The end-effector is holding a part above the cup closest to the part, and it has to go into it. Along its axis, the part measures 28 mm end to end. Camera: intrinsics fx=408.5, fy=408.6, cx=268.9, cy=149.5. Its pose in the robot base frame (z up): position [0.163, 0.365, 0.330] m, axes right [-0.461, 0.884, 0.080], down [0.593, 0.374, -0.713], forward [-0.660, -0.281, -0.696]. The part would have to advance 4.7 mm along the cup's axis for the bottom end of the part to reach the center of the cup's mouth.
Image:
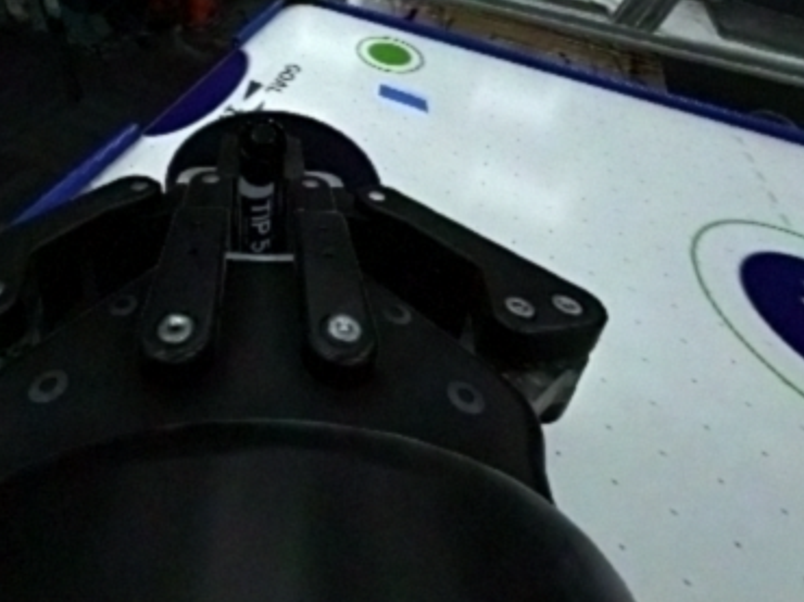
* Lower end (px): x=259, y=168
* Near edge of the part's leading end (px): x=257, y=187
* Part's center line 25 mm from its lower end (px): x=262, y=137
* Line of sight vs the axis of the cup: 42°
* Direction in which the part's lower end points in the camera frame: [-0.06, 0.47, 0.88]
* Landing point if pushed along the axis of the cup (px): x=259, y=176
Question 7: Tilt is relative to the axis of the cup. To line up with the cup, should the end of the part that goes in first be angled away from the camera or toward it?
toward
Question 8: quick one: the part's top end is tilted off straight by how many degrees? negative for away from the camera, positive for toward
+18°
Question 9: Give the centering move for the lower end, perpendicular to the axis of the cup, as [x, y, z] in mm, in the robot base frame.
[-3.2, 5.9, 0.0]
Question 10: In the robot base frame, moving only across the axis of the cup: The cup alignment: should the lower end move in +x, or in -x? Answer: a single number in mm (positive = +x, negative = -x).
-3
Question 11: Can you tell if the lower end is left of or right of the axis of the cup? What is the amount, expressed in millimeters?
Left, 7 mm
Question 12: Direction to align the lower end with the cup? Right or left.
Right
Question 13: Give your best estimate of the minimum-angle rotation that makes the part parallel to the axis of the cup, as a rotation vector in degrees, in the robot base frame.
[7, -16, 0]
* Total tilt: 18°
